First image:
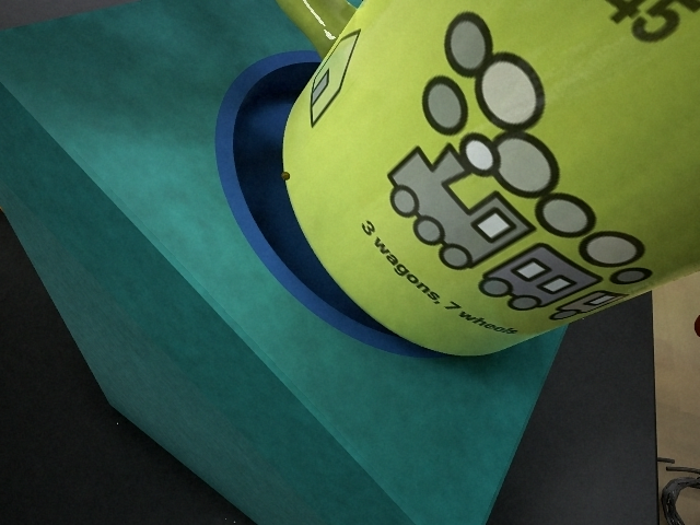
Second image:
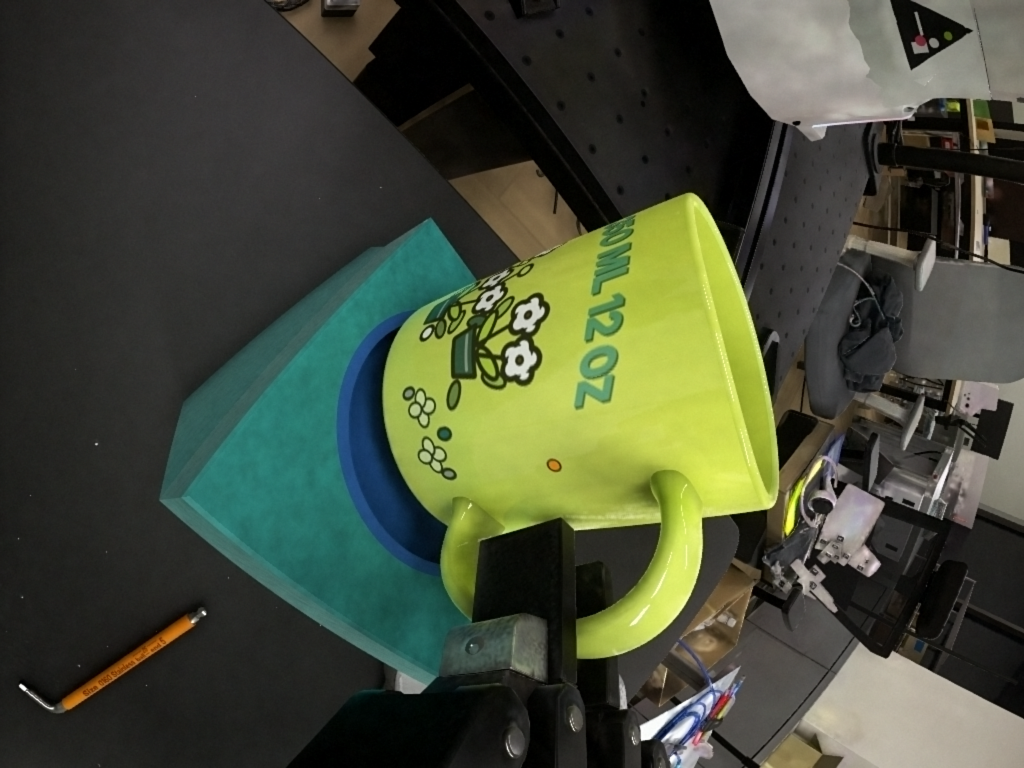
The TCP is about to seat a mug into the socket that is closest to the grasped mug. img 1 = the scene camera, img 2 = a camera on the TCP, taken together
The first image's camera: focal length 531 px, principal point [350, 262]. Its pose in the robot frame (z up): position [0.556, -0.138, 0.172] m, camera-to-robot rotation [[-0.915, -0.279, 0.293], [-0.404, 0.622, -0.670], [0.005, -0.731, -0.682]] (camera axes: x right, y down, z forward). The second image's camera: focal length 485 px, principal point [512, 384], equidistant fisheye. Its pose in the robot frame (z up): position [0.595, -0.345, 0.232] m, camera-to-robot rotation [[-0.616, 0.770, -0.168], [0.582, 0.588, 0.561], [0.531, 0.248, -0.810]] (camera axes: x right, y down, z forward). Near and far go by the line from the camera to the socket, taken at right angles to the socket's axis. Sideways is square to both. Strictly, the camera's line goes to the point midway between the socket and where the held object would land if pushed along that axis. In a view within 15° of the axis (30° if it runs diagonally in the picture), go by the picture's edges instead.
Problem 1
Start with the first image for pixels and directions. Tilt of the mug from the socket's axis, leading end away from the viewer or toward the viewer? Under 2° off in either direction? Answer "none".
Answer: none
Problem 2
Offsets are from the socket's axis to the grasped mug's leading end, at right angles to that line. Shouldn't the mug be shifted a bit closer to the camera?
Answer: Yes
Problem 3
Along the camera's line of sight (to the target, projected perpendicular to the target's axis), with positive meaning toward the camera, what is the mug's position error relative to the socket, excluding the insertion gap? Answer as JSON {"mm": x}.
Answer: {"mm": -0.8}
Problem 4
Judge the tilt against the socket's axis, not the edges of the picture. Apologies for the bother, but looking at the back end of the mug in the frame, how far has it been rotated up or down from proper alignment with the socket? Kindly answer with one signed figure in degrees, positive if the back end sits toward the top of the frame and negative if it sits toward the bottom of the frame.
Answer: -2°
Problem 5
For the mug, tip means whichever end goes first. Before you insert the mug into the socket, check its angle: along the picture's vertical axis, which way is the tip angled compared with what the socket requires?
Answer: Up
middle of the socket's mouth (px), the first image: [387, 187]
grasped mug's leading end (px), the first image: [424, 204]
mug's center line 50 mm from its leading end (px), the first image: [584, 74]
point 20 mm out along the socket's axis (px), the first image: [434, 142]
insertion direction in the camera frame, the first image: [-0.51, 0.45, 0.73]
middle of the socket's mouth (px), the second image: [453, 439]
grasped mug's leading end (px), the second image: [472, 415]
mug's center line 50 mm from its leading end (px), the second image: [598, 384]
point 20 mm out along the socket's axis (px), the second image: [497, 430]
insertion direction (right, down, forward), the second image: [-0.78, 0.22, 0.58]
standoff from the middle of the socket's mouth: 4.7 mm
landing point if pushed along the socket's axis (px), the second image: [462, 418]
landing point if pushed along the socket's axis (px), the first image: [413, 213]
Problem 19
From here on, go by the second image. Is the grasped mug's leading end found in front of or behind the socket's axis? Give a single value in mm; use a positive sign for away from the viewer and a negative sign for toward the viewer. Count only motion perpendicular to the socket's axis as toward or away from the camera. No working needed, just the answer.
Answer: 7.1
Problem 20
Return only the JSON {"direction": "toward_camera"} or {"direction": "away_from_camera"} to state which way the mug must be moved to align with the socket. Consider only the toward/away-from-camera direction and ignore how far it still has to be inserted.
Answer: {"direction": "toward_camera"}
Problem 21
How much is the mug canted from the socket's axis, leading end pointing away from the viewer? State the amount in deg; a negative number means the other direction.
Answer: -2
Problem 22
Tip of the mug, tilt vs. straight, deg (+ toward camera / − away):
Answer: 2°
